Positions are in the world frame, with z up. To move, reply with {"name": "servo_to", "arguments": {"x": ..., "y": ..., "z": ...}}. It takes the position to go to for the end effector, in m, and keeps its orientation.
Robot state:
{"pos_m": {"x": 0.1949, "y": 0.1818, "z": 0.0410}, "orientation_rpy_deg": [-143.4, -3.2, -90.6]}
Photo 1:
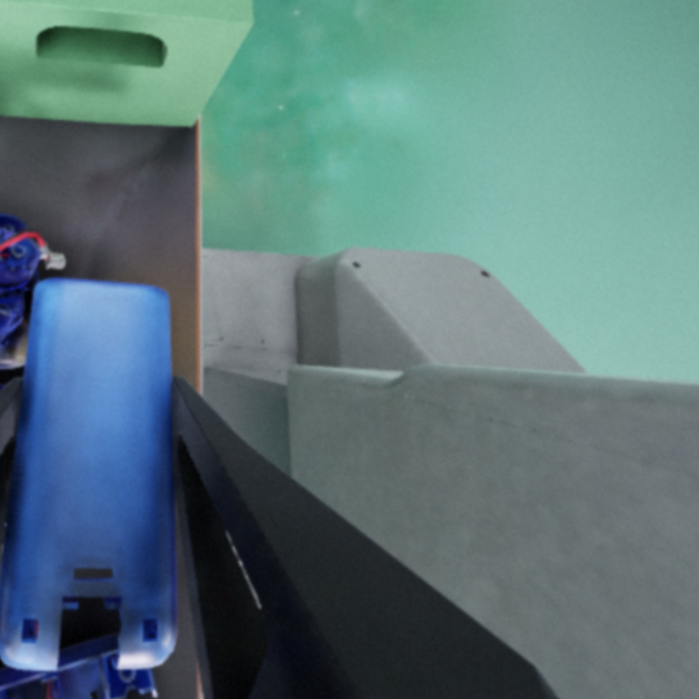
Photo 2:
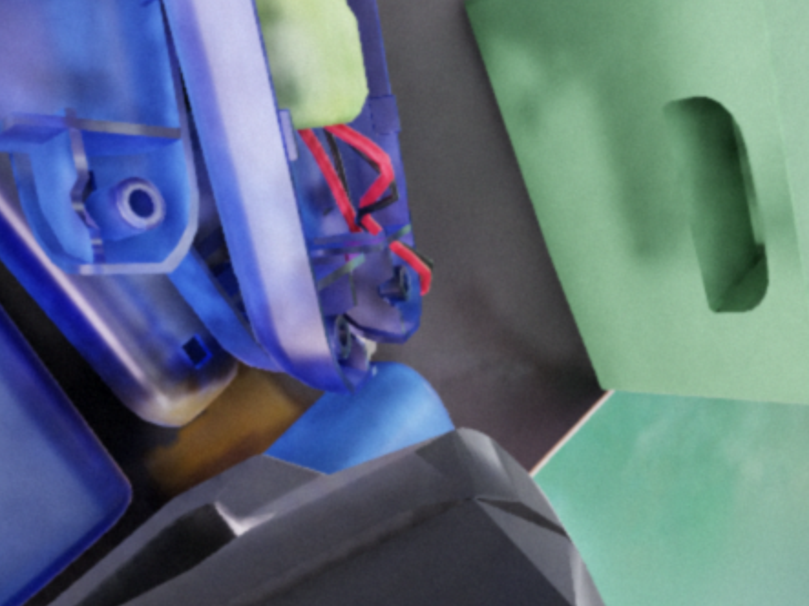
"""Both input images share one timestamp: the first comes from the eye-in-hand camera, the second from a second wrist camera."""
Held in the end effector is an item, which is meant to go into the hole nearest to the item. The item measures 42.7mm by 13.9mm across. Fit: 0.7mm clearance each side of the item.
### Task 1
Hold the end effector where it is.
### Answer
{"name": "servo_to", "arguments": {"x": 0.1949, "y": 0.1818, "z": 0.0410}}
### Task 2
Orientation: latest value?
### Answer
[-143.4, -3.2, -90.6]
